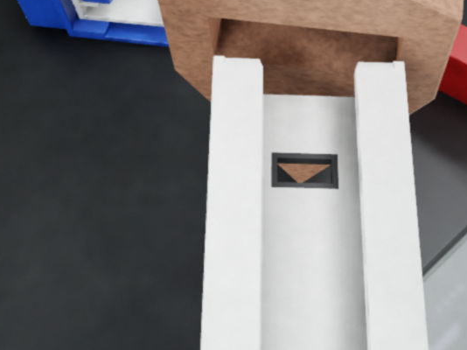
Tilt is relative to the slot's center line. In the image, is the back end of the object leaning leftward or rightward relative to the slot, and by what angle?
Rightward, 7°

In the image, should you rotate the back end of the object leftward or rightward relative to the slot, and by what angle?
Leftward, 7°

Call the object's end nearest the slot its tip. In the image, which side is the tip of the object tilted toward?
Left

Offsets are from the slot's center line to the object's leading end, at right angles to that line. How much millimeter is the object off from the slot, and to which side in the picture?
1.5 mm to the right

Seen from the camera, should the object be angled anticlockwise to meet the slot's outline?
Yes

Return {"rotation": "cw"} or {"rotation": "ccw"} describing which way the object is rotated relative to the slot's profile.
{"rotation": "cw"}

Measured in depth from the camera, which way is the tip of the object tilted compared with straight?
Away from the camera

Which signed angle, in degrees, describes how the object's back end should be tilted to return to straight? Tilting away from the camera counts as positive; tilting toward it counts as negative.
+7°
